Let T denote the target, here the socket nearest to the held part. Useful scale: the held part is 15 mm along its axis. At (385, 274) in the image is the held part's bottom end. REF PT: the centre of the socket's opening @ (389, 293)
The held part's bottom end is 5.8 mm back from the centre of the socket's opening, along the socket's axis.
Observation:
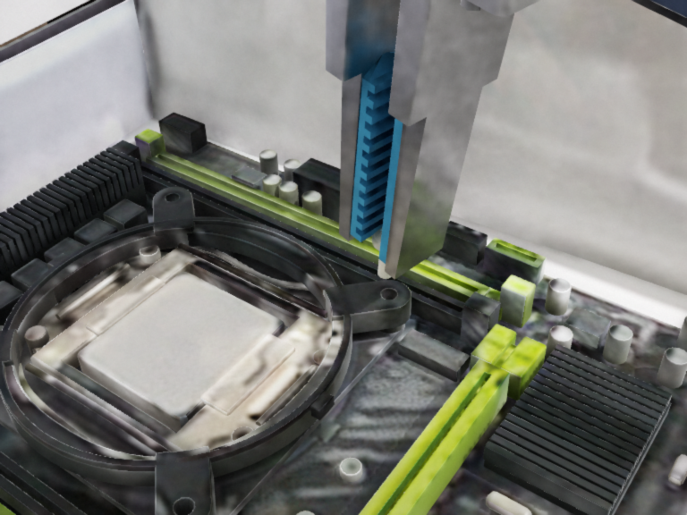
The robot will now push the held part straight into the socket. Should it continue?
Not yet. Tilt the held part's upper end 3.3° left and 6.4° to the far side, pivoting on its bottom. Shift the held part 1.2 mm right and 1.1 mm to the near side. Then guide it straight in.
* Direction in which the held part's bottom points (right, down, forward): [-0.04, 0.69, 0.73]
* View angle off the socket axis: 47.6°
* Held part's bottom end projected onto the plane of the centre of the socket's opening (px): (384, 290)
